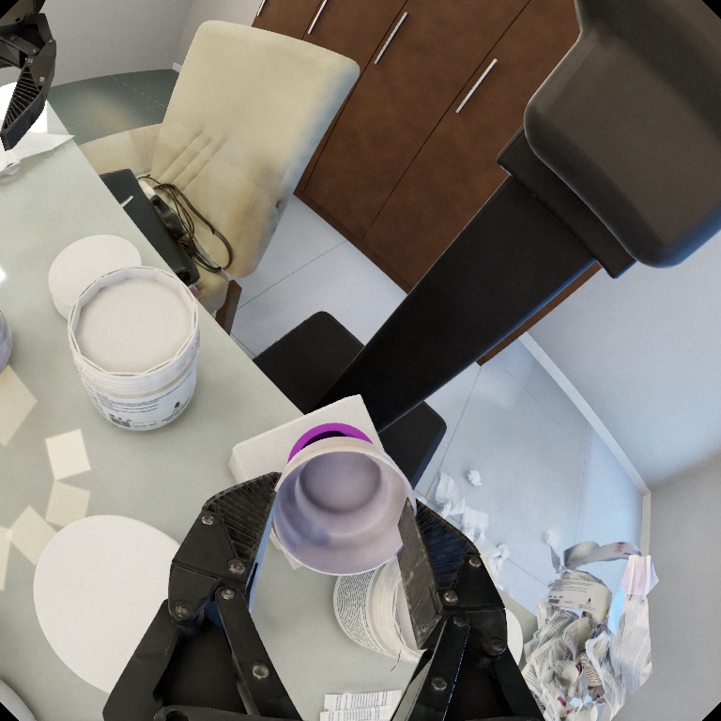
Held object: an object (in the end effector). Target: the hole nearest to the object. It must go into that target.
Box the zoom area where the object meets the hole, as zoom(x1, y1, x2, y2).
zoom(290, 390, 460, 560)
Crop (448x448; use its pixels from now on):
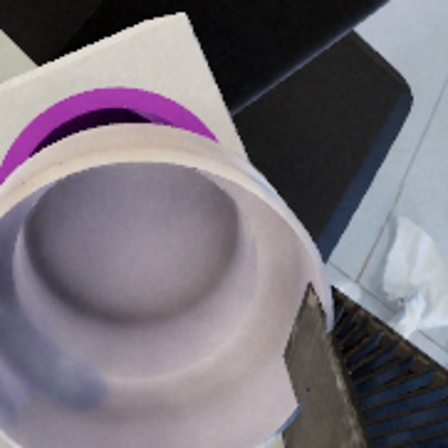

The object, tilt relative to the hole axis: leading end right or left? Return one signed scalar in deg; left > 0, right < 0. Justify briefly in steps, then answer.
Leading end at (130, 226)
50 mm back along its center line: (140, 321)
If it were straight, that would be at (201, 273)
The difference has a component of 58.0 px left
At about 5.77 px/mm, that's 58.0 / 5.77 = 10.1 mm
Its tail end leans asin(10.1 / 50) = 12° that way, so its leading end points right
Answer: -12

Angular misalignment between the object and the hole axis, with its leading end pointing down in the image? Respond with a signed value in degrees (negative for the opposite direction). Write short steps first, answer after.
Leading end at (130, 226)
50 mm back along its center line: (140, 321)
If it were straight, that would be at (201, 273)
The difference has a component of 46.0 px down in the image
At about 5.6 px/mm, that's 46.0 / 5.6 = 8.2 mm
Its tail end leans asin(8.2 / 50) = 9° that way, so its leading end points up in the image
Answer: -9

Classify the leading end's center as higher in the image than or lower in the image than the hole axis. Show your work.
Leading end at (130, 226), hole at (118, 211)
Gap along the axis ≈ 5.3 mm
Pushed straight in, it lands at (125, 222)
Its miss has a component of 11.5 px down in the image
Scale that way ≈ 4.29 px/mm
Offset = 11.5 / 4.29 = 2.7 mm
Answer: Lower

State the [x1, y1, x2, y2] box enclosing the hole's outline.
[13, 108, 217, 311]

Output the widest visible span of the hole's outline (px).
208

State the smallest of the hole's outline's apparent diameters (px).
201

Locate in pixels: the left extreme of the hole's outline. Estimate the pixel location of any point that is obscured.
(12, 213)

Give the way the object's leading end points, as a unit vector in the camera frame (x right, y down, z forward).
[-0.09, 0.00, 1.00]

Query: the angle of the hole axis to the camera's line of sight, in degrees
15

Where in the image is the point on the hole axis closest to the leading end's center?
(123, 214)

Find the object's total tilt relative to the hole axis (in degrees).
15
